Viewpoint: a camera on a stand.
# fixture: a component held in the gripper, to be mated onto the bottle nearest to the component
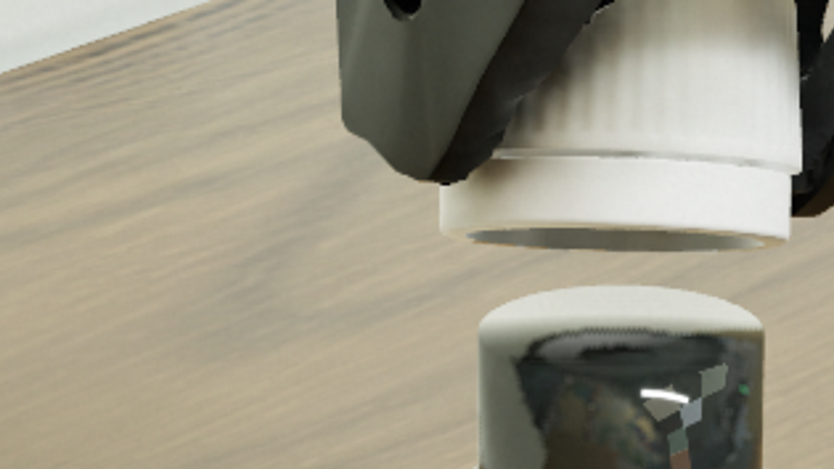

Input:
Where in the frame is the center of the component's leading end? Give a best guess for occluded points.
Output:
x=614, y=240
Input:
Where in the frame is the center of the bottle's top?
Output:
x=621, y=331
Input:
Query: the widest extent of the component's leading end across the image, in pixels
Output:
348 px
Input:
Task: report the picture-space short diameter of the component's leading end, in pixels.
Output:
26 px
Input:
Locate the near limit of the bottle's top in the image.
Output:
x=620, y=380
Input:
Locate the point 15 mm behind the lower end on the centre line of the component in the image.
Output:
x=619, y=59
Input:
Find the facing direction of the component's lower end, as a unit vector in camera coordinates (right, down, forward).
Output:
[-0.03, 1.00, -0.02]
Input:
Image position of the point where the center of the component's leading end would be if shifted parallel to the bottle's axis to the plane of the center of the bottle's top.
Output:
x=613, y=334
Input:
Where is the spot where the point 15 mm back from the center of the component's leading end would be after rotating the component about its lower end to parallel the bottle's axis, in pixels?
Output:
x=615, y=66
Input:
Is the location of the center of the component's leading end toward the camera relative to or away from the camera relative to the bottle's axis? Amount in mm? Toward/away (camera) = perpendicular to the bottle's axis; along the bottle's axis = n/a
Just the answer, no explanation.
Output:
Toward, 1 mm
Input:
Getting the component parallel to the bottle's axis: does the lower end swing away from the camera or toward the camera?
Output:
Away
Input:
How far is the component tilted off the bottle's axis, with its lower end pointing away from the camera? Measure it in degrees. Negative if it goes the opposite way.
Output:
-23
